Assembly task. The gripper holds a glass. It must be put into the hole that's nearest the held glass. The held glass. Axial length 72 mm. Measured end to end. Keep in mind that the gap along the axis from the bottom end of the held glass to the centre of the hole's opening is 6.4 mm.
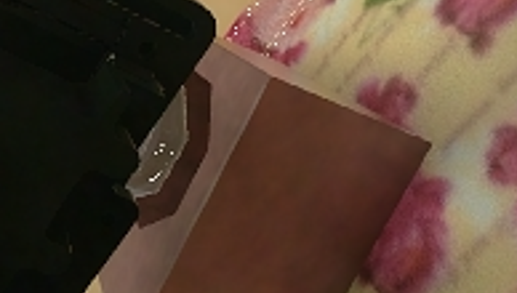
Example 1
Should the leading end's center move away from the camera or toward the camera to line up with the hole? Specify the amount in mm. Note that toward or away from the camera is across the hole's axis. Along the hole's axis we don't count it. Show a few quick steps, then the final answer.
Leading end at (139, 132), hole at (164, 144)
Gap along the axis ≈ 6.4 mm
Pushed straight in, it lands at (155, 138)
Its miss has a component of 10.0 px away from the camera
Scale that way ≈ 1.25 px/mm
Offset = 10.0 / 1.25 = 8.0 mm
So: toward, 8.0 mm

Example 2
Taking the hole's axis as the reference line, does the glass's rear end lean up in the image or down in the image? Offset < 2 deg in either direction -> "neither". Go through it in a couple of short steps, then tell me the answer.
Leading end at (139, 132)
10 mm back along its center line: (116, 123)
If it were straight, that would be at (113, 121)
The difference has a component of 0.5 px down in the image
At about 2.93 px/mm, that's 0.5 / 2.93 = 0.2 mm
Its rear end leans asin(0.2 / 10) = 1° that way, so its leading end points up in the image
So: neither

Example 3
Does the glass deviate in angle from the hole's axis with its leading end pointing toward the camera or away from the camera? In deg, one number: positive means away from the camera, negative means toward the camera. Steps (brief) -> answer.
If it were straight, the glass would be seen about 69° from end-on
It's seen about 53° from end-on
Its rear end leans 69 - 53 = 16° toward the camera, so its leading end points away from the camera
So: +16
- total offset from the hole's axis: 8.0 mm
